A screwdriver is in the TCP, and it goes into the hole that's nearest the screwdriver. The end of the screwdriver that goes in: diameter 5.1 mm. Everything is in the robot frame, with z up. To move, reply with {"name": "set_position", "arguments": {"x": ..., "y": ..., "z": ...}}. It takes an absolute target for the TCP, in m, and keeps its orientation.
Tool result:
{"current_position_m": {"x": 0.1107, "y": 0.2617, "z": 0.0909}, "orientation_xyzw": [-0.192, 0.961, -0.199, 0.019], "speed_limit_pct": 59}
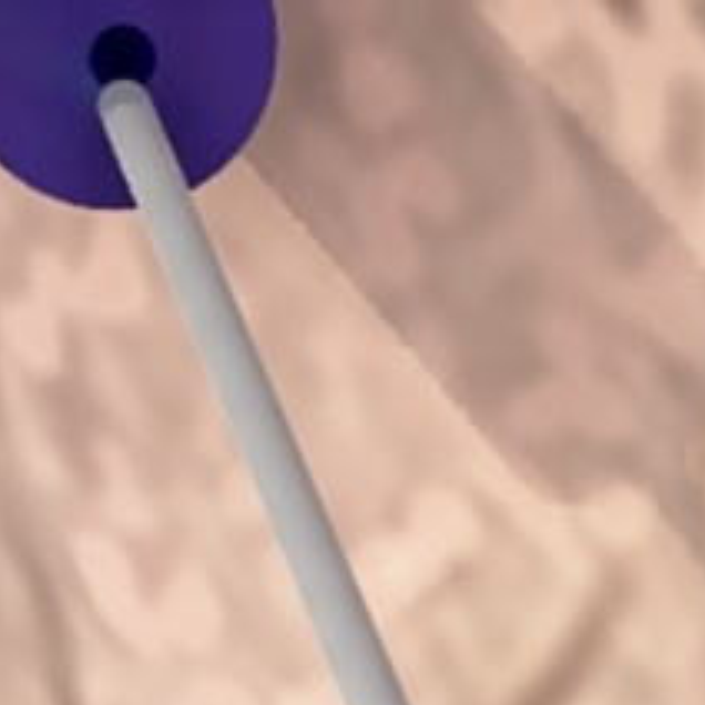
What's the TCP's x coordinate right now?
0.1107 m
